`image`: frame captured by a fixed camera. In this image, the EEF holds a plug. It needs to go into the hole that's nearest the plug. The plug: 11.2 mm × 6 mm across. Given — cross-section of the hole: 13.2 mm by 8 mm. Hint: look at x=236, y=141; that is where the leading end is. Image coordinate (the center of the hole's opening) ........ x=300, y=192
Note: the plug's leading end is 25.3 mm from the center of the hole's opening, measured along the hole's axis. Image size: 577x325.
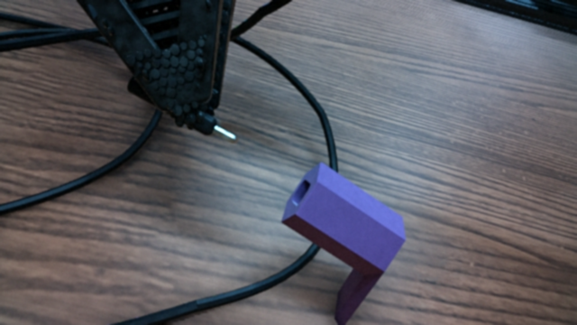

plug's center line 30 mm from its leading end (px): x=149, y=92
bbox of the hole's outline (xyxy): [291, 179, 310, 205]
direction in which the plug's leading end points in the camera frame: [0.87, 0.49, 0.04]
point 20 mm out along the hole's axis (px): x=247, y=157
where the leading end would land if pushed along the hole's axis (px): x=304, y=186
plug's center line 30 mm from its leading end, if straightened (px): x=150, y=84
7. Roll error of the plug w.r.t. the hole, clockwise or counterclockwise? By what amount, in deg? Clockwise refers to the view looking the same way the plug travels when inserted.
counterclockwise, 0.3°
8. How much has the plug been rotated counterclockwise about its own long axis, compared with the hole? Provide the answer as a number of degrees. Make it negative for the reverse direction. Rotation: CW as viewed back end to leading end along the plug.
0.3
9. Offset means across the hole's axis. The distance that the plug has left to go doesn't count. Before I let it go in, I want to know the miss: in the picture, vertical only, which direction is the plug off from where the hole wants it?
Up
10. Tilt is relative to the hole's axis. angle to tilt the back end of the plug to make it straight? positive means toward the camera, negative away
+7.0°
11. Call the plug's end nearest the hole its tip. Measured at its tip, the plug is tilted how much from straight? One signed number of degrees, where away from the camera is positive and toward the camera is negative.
-7.0°
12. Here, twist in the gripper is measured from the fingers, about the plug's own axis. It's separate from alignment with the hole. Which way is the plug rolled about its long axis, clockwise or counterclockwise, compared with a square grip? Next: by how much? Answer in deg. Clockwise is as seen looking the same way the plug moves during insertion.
clockwise, 0.9°
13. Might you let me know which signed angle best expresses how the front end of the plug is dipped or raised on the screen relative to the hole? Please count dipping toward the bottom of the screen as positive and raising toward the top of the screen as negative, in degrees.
-4.1°
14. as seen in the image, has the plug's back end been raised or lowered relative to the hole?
it's been lowered.
